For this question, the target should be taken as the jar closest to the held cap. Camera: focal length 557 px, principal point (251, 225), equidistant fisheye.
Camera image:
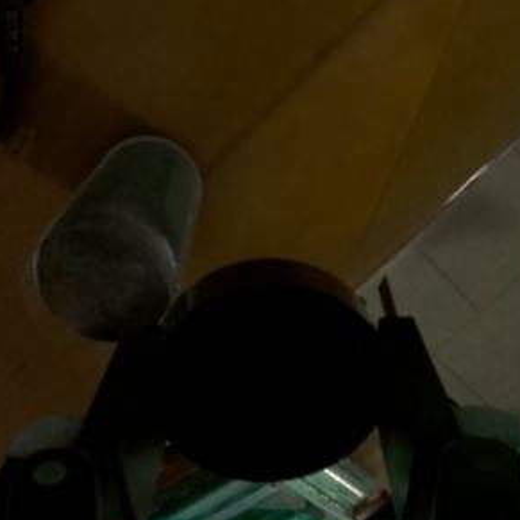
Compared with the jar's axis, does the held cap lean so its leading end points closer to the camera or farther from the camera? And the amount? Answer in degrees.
5 degrees farther
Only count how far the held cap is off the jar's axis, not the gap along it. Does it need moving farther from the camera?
Yes.
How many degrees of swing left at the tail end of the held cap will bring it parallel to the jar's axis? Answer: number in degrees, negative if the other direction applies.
1
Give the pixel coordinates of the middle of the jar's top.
(101, 285)
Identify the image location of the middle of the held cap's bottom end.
(266, 360)
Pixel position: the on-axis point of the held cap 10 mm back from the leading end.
(270, 388)
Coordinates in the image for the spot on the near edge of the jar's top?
(111, 222)
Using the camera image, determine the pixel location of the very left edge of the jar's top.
(36, 268)
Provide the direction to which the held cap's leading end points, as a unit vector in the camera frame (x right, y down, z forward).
[-0.04, -0.31, 0.95]
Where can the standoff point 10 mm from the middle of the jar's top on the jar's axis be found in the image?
(92, 304)
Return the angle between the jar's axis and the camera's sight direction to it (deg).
32
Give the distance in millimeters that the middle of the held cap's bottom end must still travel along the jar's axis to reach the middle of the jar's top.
35.5 mm
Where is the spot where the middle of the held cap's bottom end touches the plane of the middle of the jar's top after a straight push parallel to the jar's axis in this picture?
(262, 277)
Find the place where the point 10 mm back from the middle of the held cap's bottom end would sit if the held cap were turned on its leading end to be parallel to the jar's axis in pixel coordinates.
(268, 391)
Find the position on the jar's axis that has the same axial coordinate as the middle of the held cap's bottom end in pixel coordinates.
(64, 365)
